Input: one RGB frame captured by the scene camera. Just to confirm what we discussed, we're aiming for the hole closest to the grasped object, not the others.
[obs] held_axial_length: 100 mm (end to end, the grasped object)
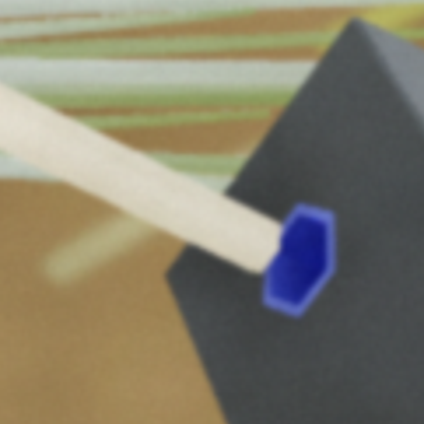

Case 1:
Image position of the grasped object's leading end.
(263,246)

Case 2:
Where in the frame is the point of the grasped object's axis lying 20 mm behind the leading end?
(53,142)

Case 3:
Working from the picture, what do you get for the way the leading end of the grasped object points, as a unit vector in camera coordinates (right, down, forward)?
[0.83, 0.41, 0.38]

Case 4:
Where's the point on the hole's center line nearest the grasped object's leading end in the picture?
(264,245)

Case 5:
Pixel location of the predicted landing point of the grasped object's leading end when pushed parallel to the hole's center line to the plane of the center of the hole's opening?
(298,260)

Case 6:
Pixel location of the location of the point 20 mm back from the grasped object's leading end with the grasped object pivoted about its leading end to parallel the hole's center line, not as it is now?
(53,162)

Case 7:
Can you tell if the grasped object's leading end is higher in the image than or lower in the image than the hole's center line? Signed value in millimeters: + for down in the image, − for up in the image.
0.1

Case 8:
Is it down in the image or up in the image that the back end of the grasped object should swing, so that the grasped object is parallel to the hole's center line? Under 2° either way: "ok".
Down

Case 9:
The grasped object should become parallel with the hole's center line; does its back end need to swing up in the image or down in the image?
Down

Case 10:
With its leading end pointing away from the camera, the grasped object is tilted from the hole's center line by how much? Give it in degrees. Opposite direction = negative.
-4.0

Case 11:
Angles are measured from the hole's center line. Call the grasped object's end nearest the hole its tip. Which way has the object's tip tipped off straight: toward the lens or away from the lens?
Toward the lens, by 4.0°.

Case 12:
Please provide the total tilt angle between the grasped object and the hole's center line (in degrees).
5.6°
